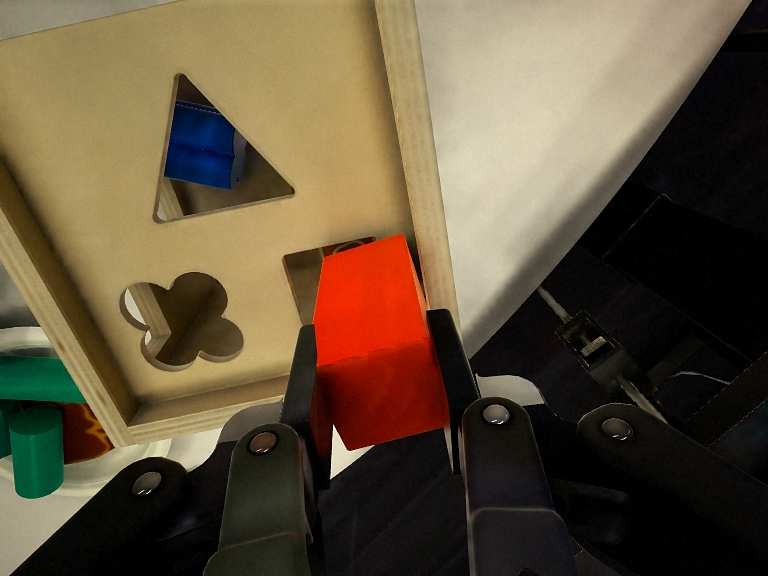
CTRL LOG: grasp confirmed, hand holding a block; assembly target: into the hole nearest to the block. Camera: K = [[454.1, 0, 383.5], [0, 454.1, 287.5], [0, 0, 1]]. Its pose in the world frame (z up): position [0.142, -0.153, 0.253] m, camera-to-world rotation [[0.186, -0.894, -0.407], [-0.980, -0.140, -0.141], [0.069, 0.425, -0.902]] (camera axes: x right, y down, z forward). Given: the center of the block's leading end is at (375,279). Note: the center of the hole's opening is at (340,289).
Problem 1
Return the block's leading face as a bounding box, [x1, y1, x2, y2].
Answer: [322, 231, 425, 323]
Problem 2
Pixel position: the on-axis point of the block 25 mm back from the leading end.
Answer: (378,318)
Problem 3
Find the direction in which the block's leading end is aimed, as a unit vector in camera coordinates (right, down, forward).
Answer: [-0.05, -0.49, 0.87]
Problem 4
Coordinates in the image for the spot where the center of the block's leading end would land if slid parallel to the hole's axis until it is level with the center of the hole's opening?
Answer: (374,273)
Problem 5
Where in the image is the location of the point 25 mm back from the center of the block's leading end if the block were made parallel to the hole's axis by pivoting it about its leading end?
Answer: (380,313)
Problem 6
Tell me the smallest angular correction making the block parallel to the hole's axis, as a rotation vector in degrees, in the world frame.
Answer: [0, 4, 0]
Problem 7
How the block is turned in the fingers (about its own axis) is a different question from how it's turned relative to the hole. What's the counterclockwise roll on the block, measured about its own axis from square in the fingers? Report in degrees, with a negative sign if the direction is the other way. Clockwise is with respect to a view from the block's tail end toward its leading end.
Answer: +11
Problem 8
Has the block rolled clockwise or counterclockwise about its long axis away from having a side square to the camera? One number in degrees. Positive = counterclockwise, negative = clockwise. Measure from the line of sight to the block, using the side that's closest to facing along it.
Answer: +14
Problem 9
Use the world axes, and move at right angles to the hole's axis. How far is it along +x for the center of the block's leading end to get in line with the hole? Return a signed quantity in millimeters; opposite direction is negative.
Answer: -8.5
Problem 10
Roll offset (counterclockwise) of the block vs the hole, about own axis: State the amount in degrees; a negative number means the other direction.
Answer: +7
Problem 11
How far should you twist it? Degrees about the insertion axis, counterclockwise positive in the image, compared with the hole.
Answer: -7
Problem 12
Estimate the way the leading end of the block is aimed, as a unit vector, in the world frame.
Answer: [0.07, 0.00, -1.00]
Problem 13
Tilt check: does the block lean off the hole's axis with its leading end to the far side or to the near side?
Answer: near side
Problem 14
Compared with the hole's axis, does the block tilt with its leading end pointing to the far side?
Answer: no
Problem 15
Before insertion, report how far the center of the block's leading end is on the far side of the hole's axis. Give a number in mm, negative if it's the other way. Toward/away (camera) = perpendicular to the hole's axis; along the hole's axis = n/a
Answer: -6.1
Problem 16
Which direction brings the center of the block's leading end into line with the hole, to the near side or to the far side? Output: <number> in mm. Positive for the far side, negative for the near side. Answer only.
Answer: +6.1
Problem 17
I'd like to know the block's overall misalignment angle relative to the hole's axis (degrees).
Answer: 4°
